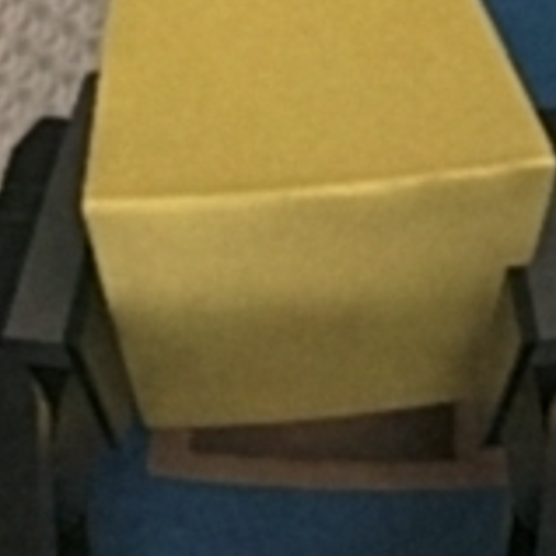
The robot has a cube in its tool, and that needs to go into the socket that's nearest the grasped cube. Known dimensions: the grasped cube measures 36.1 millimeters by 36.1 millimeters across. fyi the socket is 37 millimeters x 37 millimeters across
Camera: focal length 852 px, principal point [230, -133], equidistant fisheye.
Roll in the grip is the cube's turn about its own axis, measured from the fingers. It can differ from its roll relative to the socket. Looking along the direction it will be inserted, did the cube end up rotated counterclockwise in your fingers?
Yes
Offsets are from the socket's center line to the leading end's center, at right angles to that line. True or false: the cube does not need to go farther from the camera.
False
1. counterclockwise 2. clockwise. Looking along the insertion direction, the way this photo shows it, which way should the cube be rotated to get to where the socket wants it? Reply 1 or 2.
2
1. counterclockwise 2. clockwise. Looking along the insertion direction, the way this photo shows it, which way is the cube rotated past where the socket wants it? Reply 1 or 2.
1
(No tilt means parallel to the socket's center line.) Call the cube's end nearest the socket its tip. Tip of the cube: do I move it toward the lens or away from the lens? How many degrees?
Away from the lens, 7.1°
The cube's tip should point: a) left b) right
a
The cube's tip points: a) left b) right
b
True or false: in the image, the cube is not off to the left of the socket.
False
